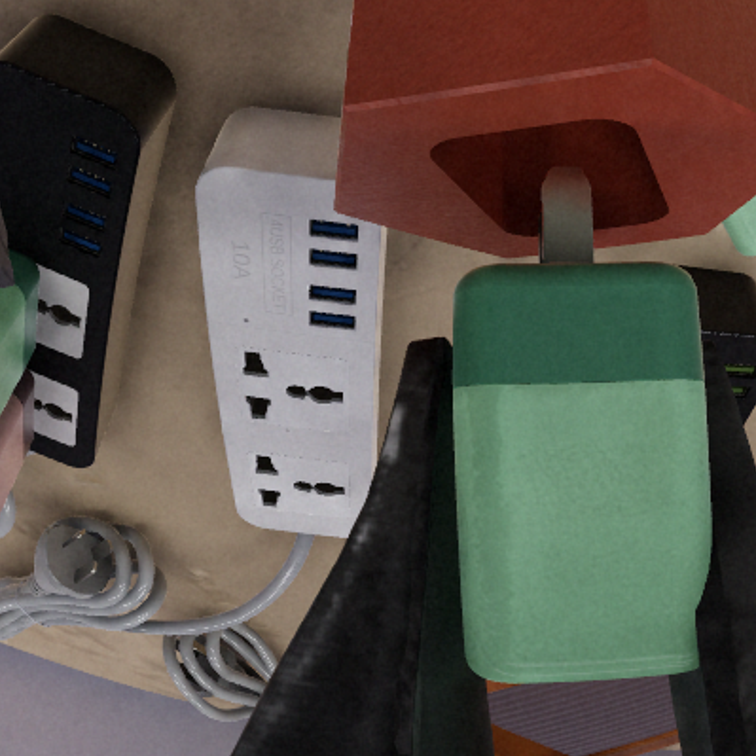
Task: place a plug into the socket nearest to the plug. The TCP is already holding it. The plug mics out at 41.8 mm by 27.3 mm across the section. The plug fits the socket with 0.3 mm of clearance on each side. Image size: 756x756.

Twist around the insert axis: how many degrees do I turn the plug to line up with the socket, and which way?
18°, counterclockwise
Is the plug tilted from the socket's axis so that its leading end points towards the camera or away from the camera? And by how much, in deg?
1 deg towards
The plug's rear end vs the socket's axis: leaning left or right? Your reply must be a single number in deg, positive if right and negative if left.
-1
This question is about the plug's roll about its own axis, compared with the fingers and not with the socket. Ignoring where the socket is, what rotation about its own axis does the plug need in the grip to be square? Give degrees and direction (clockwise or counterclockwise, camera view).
7° counterclockwise
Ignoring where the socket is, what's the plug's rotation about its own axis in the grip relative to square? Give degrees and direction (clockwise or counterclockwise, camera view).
7° clockwise
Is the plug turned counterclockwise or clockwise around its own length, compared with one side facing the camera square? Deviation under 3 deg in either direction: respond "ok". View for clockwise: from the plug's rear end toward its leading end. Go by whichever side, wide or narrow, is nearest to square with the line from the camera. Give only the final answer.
clockwise
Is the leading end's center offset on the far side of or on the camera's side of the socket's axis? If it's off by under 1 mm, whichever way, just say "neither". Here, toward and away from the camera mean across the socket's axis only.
camera's side
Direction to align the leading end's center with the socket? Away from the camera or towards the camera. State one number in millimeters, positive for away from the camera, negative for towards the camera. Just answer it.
8.4
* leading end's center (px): (562, 185)
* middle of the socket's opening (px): (560, 187)
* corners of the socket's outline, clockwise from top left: (415, 143), (629, 112), (673, 219), (512, 239)
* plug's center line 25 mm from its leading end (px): (568, 367)
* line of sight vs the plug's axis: 69 deg
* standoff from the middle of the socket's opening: 2.9 mm
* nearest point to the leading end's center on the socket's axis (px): (561, 206)
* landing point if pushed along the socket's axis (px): (561, 165)
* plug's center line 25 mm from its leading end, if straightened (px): (571, 366)
